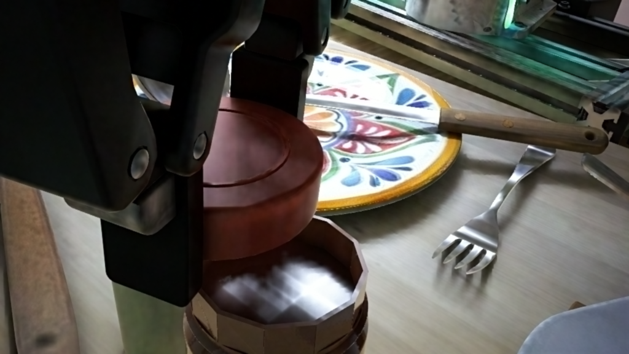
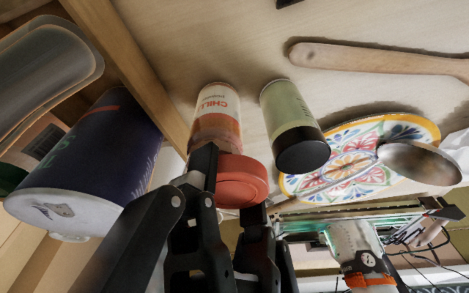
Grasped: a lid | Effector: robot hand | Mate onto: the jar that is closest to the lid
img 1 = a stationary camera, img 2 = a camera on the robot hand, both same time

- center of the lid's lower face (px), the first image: (215, 190)
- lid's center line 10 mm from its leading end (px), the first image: (215, 159)
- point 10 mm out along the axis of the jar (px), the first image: (279, 233)
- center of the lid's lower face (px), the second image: (231, 176)
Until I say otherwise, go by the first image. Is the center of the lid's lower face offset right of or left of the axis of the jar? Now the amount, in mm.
17.1 mm left
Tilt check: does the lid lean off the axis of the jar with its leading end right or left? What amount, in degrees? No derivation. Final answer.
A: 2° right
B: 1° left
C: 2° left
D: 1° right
C
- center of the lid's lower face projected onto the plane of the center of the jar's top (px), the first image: (217, 242)
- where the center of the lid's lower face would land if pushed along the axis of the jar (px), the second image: (231, 158)
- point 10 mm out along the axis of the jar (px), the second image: (213, 176)
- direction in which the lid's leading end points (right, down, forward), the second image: [0.00, -0.74, 0.68]
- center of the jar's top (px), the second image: (214, 167)
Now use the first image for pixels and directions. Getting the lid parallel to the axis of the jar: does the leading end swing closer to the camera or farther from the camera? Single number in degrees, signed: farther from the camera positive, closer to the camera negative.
-1
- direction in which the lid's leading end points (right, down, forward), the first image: [-0.10, 0.82, 0.56]
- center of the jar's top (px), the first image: (278, 261)
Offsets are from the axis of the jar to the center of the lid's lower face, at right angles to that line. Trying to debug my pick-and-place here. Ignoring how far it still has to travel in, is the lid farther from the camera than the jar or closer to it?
Farther
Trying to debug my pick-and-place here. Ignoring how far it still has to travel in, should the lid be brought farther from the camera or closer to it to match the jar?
Closer
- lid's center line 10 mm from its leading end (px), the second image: (231, 188)
